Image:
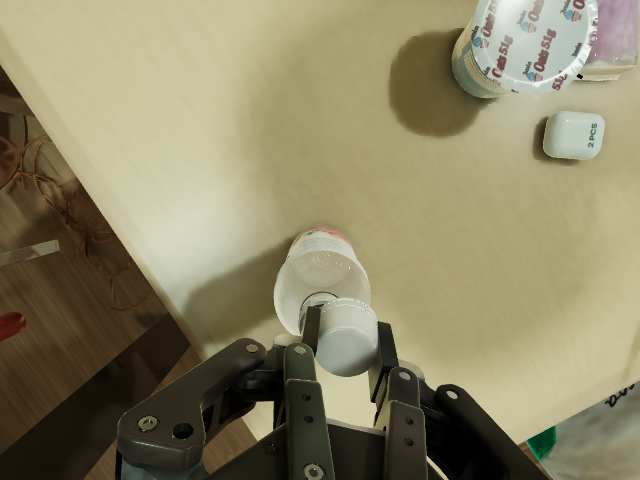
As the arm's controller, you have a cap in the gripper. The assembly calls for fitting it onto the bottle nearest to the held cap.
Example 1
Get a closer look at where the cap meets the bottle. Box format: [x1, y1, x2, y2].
[270, 260, 410, 400]
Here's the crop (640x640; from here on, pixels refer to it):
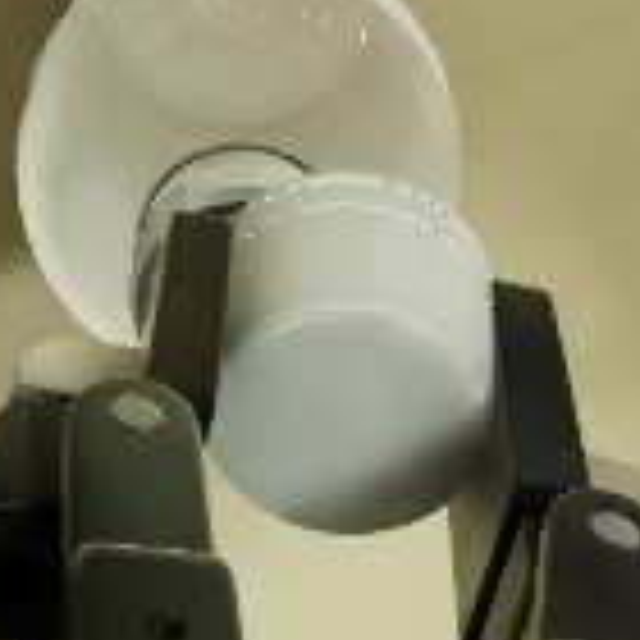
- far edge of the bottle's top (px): (252, 407)

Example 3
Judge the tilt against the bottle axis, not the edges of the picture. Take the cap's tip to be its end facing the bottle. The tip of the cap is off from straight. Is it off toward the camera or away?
toward

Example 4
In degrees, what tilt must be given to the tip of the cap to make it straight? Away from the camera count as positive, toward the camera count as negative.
+15°

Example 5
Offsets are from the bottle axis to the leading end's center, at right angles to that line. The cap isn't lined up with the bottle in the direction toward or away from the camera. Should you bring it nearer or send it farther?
Farther

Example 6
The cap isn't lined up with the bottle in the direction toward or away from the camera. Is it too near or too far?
Too near
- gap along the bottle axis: 5 mm

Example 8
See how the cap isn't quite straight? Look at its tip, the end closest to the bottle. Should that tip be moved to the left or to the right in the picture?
Left

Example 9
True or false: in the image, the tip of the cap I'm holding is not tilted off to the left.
True
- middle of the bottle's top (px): (241, 305)
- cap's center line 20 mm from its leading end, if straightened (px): (362, 360)
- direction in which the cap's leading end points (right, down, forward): [0.08, -0.40, 0.91]
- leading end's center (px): (348, 291)
